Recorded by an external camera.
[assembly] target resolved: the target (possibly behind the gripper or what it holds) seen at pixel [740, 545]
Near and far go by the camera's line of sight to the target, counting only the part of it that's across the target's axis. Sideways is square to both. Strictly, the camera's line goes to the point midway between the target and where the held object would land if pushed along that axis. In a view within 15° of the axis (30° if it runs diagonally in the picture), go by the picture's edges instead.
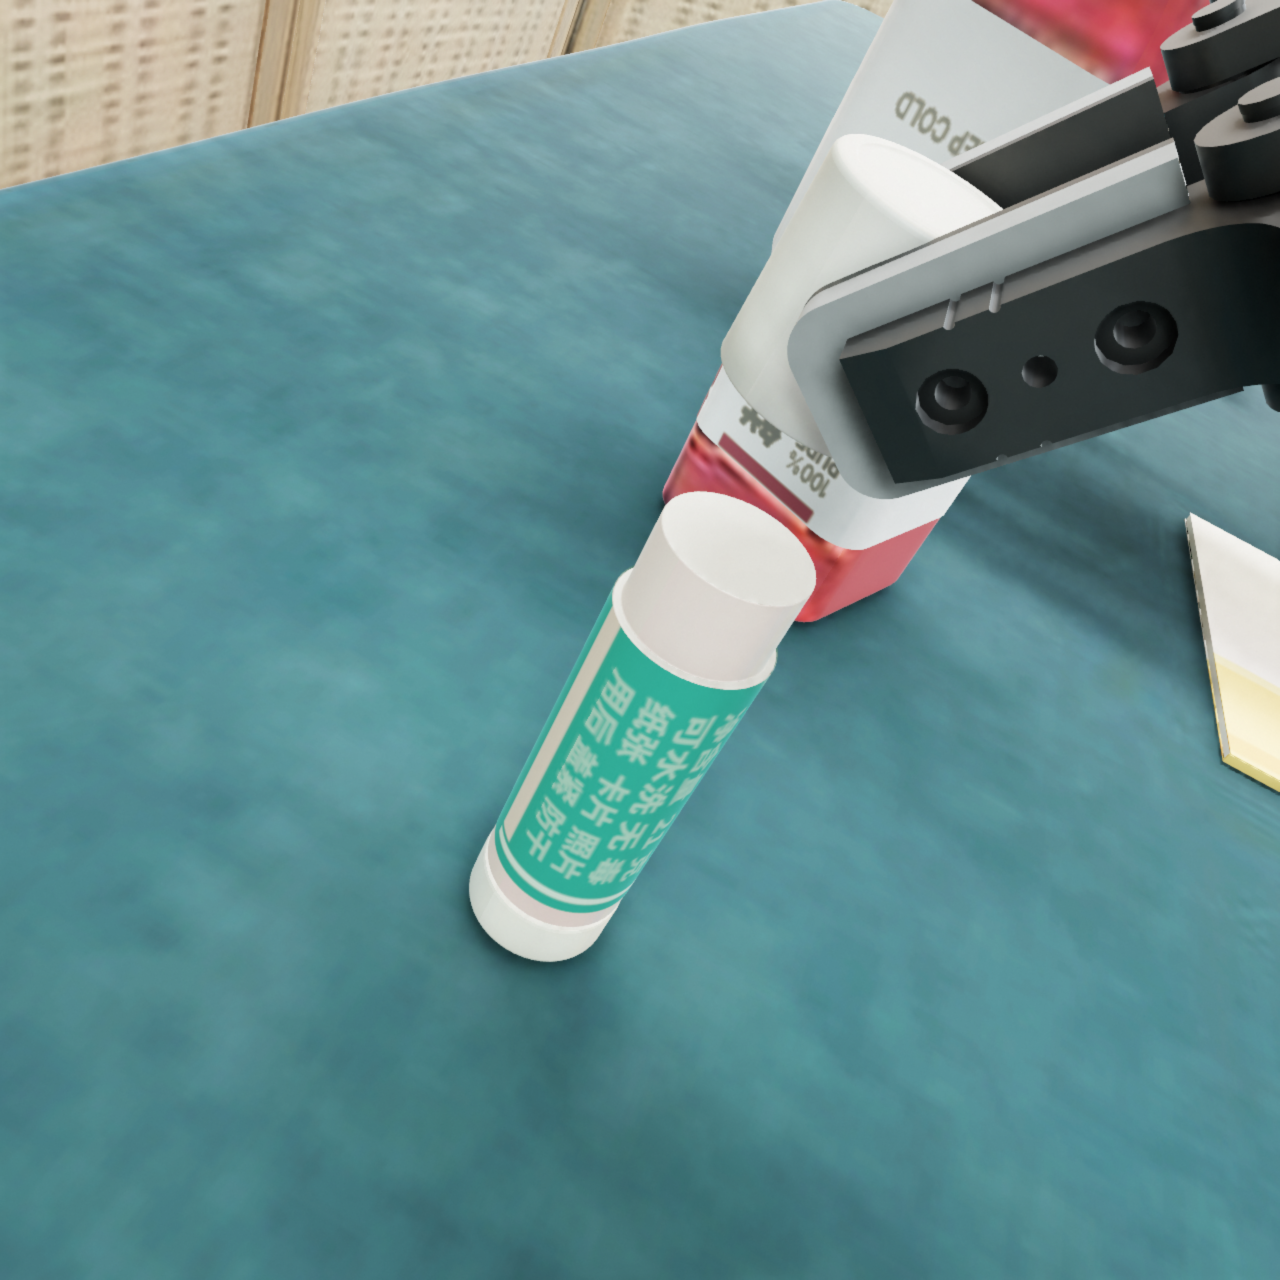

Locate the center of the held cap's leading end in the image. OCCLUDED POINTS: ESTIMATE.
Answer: (814, 395)

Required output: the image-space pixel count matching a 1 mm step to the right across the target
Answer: 7.8

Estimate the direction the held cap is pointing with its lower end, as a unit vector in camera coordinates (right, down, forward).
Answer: [-0.41, 0.65, 0.63]

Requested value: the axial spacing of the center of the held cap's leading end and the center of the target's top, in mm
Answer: 21.4

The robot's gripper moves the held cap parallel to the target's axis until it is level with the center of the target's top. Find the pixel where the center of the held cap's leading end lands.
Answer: (738, 531)

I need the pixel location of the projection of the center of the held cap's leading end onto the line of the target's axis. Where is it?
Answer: (818, 408)

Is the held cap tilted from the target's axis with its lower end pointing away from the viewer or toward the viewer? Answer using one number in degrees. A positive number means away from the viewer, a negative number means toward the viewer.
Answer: 1

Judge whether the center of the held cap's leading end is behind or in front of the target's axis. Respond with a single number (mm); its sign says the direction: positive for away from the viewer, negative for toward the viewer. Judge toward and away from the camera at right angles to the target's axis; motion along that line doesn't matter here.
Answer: 2.7

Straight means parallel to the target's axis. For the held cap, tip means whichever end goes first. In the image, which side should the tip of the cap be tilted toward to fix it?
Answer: Right

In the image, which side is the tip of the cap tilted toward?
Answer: Left
